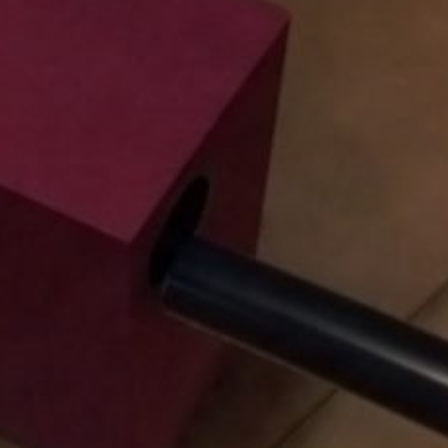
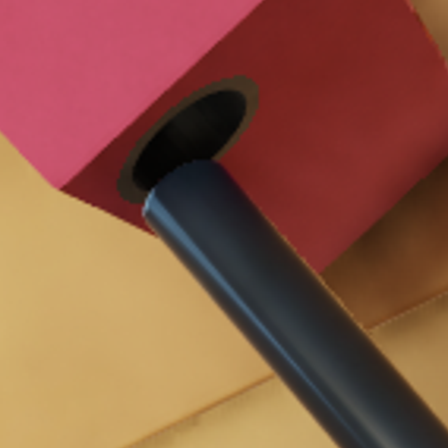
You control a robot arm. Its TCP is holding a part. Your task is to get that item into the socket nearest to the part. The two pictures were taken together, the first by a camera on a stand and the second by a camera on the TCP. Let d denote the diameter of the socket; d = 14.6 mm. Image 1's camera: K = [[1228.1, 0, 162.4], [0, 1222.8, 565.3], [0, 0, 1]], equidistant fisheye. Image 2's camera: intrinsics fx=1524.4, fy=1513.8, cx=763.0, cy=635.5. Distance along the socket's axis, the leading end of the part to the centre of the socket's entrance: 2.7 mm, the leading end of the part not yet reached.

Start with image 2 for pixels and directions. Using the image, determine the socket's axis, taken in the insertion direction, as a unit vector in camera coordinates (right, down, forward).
[-0.67, -0.74, -0.09]

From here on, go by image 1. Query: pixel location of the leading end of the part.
x=181, y=273

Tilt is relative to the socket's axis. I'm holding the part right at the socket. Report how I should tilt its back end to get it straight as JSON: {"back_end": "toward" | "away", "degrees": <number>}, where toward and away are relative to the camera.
{"back_end": "away", "degrees": 8}

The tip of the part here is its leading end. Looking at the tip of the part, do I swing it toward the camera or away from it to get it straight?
Toward

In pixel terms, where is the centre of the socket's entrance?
x=179, y=230

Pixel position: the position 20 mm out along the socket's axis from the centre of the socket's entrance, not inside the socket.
x=332, y=304

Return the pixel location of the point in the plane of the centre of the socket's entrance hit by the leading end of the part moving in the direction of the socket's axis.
x=161, y=263

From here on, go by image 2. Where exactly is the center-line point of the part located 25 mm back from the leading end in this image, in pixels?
x=335, y=370

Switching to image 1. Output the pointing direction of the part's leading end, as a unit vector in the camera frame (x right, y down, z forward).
[-0.85, -0.44, 0.29]

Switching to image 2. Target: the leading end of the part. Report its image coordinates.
x=183, y=192

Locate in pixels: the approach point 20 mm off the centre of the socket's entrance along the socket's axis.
x=325, y=287

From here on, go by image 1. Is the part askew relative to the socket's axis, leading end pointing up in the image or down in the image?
down

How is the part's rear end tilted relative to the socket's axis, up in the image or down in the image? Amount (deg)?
up, 3°

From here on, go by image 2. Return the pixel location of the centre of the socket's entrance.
x=190, y=141

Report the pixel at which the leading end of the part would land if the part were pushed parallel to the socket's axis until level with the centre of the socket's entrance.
x=164, y=172

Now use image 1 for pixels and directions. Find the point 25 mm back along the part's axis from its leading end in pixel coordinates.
x=376, y=357

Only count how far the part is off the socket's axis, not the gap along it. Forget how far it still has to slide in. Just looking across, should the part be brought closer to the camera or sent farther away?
farther away

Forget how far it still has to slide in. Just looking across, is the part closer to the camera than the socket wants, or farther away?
closer

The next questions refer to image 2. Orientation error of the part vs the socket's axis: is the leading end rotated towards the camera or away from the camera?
away
